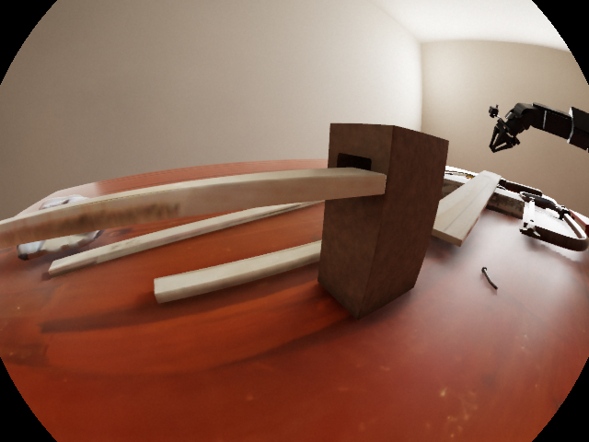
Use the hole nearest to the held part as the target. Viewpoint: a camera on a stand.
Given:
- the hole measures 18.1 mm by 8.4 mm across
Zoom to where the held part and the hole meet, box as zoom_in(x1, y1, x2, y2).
zoom_in(220, 60, 440, 280)
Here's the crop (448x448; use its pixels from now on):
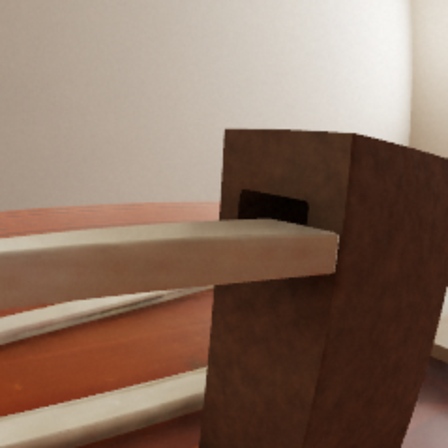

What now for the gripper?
Tilt the held part's back end 3 degrees toward the camera, pivoting on its leading end. Twist it 2 degrees clockwise, as seen from its back end. Move the held part 4.7 mm up in the image and 8.1 mm away from the camera. Then guide it straight in.

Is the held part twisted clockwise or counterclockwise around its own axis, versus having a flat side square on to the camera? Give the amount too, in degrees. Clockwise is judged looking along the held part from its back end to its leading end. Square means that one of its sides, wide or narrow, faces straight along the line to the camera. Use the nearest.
12 degrees clockwise

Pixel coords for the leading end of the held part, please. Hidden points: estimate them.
(303, 244)

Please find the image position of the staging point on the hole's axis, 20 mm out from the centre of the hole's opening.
(172, 220)

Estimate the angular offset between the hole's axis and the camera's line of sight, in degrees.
47

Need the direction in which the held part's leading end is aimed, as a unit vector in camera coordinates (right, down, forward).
[0.91, -0.13, 0.40]

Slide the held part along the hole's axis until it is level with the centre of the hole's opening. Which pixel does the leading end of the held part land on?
(304, 244)
